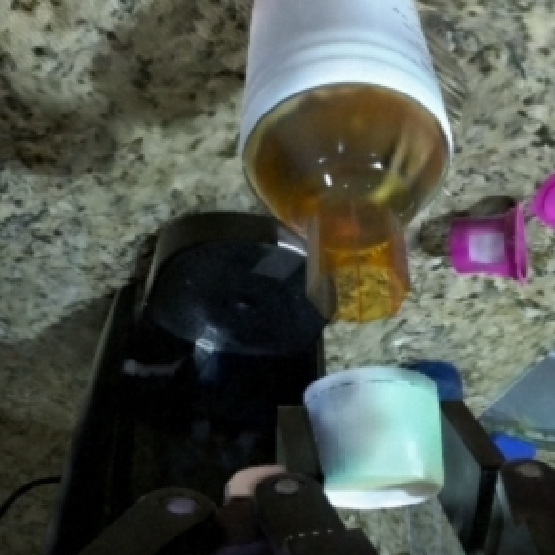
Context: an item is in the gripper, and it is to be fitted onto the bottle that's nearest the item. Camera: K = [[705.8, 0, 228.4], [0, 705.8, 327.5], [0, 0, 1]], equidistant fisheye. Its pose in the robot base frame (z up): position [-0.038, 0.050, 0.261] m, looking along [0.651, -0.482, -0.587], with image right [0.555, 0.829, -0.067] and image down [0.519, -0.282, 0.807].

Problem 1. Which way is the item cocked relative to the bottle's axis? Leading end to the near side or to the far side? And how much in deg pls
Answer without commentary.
8° to the near side
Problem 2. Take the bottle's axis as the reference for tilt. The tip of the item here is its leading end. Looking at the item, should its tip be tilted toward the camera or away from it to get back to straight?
away
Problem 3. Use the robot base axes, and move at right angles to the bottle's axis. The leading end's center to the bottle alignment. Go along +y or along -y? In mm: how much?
0 mm
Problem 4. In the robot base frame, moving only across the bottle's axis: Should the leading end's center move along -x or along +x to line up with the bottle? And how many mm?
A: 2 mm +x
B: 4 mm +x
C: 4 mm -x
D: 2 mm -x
C
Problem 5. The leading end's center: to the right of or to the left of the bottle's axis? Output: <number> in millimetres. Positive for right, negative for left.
+2
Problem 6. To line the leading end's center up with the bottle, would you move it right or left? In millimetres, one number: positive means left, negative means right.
+2
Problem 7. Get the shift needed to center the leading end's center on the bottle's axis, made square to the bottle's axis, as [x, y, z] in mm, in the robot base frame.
[-4.1, 0.1, 0.0]
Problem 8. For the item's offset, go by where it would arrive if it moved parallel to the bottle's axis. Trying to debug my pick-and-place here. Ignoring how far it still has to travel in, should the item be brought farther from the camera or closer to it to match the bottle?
Closer
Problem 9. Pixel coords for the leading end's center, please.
(370, 393)
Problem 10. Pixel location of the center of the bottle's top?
(358, 293)
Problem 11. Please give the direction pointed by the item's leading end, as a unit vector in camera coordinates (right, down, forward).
[0.04, -0.88, 0.47]
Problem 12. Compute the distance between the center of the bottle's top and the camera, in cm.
18.1 cm
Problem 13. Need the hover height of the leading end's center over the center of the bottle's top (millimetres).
28
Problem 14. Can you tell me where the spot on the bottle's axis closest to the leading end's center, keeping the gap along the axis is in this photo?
(363, 385)
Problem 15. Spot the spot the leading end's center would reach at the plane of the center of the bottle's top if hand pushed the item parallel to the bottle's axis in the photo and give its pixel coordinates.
(365, 302)
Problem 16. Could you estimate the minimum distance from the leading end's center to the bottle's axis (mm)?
4
